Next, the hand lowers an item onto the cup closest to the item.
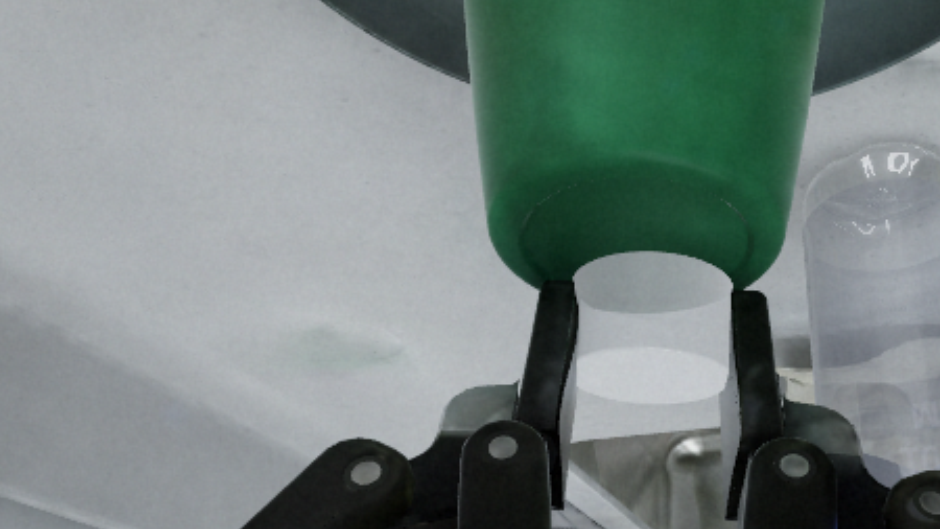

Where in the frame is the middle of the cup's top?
(635, 243)
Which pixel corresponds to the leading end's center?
(652, 288)
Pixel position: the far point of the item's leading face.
(651, 319)
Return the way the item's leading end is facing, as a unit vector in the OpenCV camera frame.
[0.05, -0.92, 0.39]
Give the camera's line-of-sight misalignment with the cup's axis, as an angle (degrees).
57
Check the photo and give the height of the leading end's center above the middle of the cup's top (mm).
1.7
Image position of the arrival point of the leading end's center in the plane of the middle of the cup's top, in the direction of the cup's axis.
(652, 280)
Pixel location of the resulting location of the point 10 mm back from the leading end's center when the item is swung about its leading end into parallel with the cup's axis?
(651, 336)
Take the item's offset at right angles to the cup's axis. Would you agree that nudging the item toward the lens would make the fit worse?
No
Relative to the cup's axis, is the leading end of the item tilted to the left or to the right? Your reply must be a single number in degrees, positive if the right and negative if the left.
1
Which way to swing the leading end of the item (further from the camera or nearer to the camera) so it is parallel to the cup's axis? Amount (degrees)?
5° further
